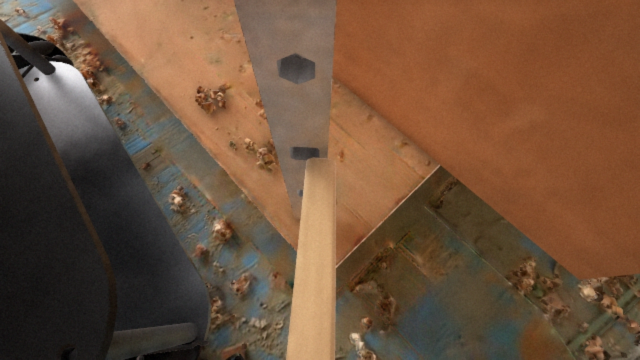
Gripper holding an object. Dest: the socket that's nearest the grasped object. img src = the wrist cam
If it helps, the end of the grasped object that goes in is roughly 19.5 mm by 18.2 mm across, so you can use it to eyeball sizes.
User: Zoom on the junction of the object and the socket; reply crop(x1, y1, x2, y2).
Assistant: crop(260, 110, 410, 260)
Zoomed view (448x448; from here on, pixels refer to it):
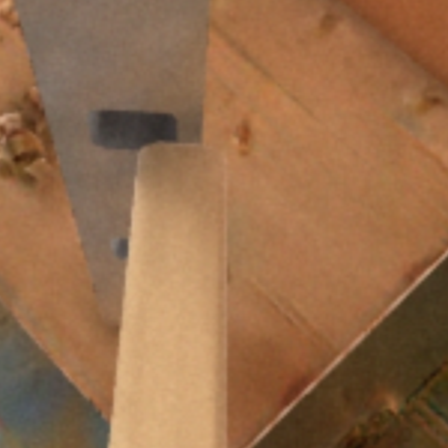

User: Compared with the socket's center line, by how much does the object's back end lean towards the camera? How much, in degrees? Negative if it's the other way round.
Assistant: 27

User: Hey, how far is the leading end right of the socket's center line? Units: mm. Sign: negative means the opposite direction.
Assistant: 11

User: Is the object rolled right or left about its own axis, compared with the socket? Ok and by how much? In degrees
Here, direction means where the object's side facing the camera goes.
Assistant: right, 3°

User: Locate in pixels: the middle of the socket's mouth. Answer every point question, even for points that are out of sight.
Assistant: (133, 131)

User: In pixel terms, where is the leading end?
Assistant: (181, 170)

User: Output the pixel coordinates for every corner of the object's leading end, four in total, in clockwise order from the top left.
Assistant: (143, 137), (225, 144), (217, 202), (139, 195)

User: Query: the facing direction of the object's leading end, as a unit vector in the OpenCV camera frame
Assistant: [0.03, -0.65, 0.76]

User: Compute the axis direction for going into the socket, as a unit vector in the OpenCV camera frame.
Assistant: [0.05, -0.92, 0.39]

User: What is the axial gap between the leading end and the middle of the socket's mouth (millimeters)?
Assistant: 9 mm

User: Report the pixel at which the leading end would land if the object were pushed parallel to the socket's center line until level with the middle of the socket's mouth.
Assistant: (183, 134)

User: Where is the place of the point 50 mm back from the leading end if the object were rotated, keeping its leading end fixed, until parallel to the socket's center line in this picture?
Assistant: (168, 393)
